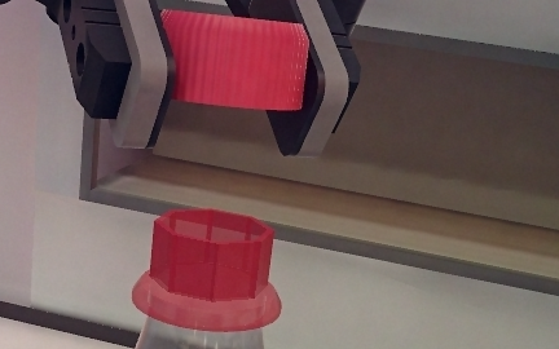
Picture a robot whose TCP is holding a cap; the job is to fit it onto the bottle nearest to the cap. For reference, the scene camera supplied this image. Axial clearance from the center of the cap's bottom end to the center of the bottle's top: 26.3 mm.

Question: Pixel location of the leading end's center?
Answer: [224, 100]
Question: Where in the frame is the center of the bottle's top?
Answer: [214, 225]
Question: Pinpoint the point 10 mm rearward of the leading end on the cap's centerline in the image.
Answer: [229, 48]
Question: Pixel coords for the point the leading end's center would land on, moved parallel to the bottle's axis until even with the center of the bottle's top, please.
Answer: [211, 227]
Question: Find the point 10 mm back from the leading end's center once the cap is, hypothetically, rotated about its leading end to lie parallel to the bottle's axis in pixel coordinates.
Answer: [230, 49]
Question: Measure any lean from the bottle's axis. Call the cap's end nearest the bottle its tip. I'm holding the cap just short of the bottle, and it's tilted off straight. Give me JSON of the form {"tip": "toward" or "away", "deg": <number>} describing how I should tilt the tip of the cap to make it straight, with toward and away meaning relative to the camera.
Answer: {"tip": "away", "deg": 6}
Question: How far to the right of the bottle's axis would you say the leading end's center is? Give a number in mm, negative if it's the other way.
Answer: -1
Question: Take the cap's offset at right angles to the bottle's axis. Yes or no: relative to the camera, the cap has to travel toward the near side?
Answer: No
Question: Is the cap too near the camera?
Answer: Yes
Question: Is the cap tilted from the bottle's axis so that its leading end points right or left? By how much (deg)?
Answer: 0°
